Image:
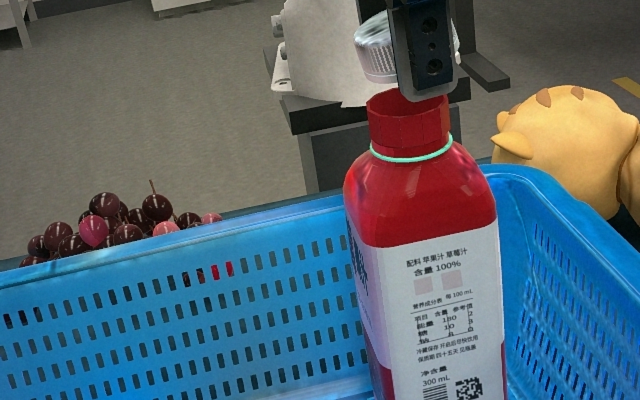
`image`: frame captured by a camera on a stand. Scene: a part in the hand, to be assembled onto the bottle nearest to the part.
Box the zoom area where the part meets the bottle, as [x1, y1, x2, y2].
[330, 0, 500, 170]
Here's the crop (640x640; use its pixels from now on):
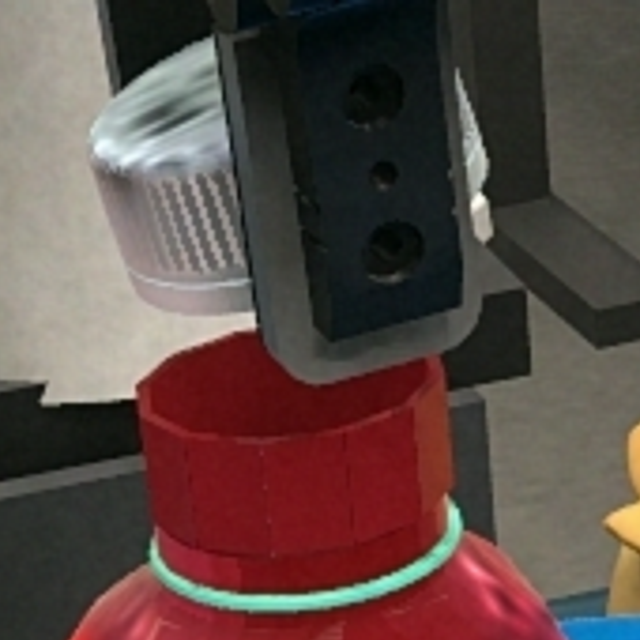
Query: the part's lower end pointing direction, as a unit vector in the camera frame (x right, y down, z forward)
[0.36, 0.80, 0.48]
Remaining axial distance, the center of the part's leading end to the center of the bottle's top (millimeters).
17.7 mm
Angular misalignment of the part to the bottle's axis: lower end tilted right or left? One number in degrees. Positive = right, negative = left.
13
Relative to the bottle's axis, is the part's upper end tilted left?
Yes
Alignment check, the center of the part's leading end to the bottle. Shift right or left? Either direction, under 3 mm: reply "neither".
Left
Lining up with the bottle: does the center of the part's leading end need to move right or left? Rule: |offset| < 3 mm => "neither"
Left
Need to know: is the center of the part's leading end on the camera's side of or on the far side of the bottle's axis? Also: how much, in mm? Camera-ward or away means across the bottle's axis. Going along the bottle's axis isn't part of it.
Far side, 1.3 mm
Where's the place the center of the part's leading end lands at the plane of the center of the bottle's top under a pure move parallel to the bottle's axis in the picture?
(322, 371)
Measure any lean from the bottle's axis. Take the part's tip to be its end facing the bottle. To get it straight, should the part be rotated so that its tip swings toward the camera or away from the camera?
Toward the camera
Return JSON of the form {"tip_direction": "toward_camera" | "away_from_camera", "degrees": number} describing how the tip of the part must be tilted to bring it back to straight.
{"tip_direction": "toward_camera", "degrees": 4}
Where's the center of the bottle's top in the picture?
(288, 380)
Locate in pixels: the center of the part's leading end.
(307, 218)
